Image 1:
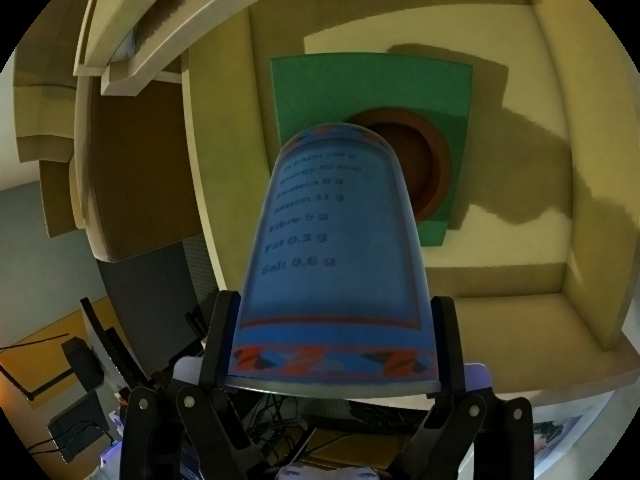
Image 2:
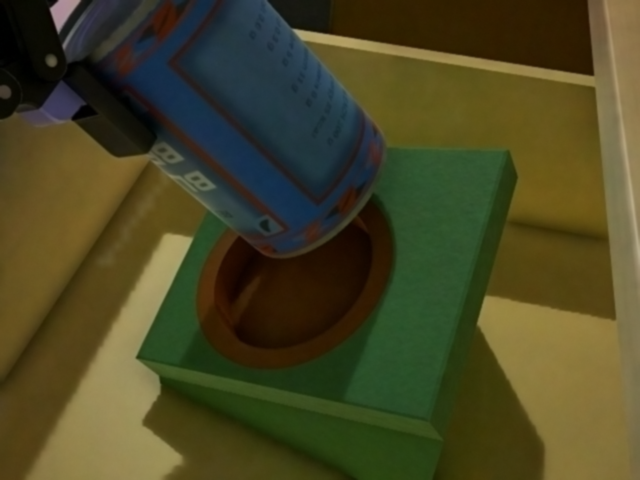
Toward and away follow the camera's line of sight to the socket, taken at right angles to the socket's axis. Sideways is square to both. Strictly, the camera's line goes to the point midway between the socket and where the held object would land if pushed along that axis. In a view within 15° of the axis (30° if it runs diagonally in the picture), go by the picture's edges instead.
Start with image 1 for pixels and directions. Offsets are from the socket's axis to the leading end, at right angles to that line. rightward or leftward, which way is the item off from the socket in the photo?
leftward
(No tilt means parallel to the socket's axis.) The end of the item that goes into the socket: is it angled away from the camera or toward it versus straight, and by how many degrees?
Toward the camera, 16°
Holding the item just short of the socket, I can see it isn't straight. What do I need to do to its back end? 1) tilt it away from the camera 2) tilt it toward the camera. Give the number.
2
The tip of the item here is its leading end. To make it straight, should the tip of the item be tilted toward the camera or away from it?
The tip should be tilted 16° away from the camera.
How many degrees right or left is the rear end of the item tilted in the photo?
5° left.
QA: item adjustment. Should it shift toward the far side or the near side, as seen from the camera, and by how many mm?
Far side, 15.0 mm
